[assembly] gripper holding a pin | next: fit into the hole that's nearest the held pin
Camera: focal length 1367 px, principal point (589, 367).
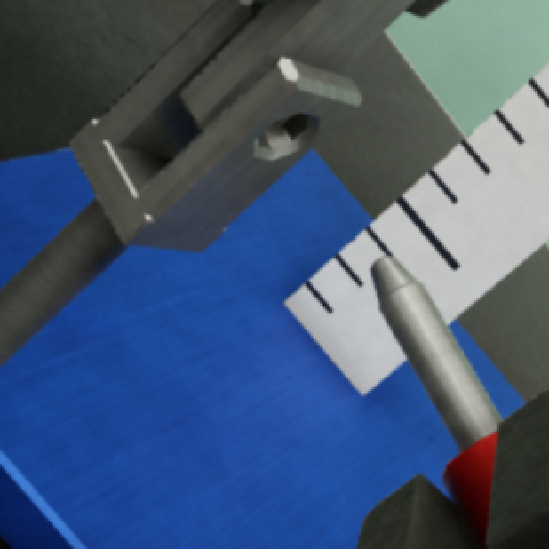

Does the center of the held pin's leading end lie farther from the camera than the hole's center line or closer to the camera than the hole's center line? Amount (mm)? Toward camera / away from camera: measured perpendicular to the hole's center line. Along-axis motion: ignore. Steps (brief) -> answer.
Leading end at (381, 261), hole at (286, 135)
Gap along the axis ≈ 15.2 mm
Pushed straight in, it lands at (309, 139)
Its miss has a component of 14.3 px farther from the camera
Scale that way ≈ 4.76 px/mm
Offset = 14.3 / 4.76 = 3.0 mm
Answer: Farther, 3.0 mm

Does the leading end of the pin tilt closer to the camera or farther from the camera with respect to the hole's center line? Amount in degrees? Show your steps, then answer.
If it were straight, the pin would be seen about 68° from end-on
It's seen about 69° from end-on
Its back end leans 69 - 68 = 1° farther from the camera, so its leading end points closer to the camera
Answer: Closer, 1°

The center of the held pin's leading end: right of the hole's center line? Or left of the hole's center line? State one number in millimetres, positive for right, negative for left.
1.7
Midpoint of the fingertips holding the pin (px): (525, 498)
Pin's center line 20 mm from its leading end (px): (479, 432)
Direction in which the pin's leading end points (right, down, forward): [-0.50, -0.83, 0.22]
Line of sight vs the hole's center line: 62°
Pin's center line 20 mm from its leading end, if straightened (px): (481, 431)
